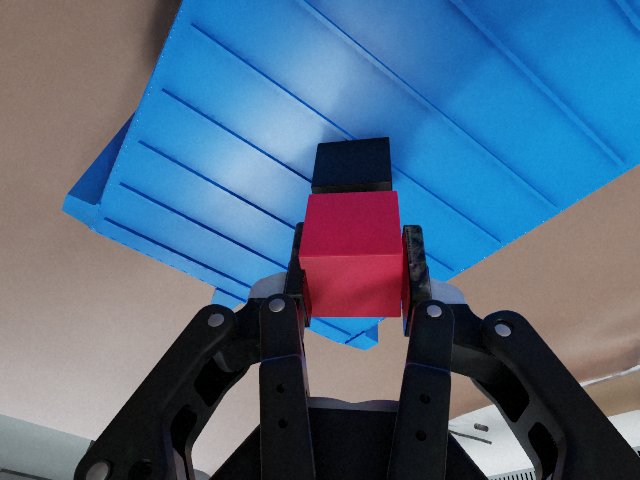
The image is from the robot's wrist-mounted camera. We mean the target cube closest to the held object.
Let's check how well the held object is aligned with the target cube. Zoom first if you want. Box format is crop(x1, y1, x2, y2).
crop(230, 120, 470, 360)
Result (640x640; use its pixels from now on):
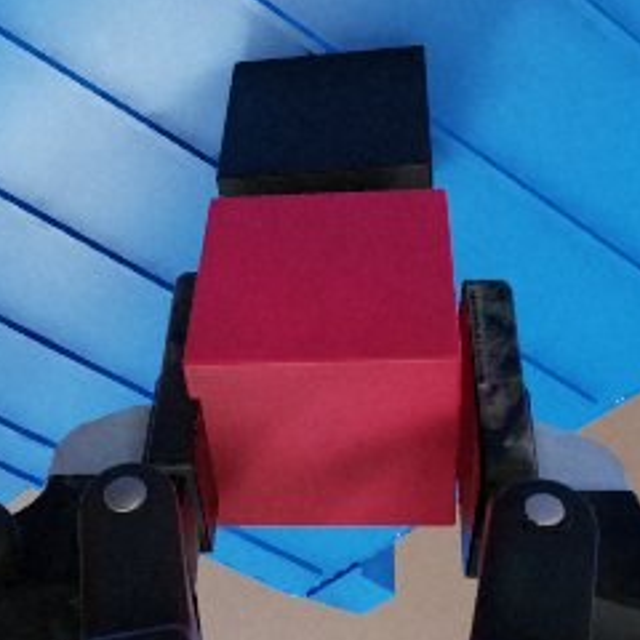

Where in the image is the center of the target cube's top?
(332, 251)

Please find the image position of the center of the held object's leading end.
(333, 280)

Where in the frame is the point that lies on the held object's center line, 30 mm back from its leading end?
(328, 422)

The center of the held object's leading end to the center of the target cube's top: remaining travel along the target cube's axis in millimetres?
13.5 mm

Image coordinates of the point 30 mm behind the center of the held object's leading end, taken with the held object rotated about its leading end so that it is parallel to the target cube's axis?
(328, 427)

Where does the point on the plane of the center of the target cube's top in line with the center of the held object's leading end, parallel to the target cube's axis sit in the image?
(334, 225)

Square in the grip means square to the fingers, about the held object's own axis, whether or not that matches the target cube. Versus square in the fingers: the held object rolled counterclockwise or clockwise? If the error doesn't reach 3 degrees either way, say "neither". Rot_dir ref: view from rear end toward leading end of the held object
neither

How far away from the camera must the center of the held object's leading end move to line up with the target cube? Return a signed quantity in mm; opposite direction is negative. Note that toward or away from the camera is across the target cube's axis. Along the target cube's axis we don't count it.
6.0

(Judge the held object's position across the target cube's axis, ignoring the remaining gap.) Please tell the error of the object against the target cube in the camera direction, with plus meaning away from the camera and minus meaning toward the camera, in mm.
-6.0 mm

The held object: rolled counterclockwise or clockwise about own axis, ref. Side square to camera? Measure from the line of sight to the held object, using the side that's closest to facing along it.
Counterclockwise

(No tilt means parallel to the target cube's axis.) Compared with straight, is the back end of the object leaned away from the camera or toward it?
Toward the camera

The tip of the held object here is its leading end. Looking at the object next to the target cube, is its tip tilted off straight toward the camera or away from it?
Its tip is tilted off away from the camera.
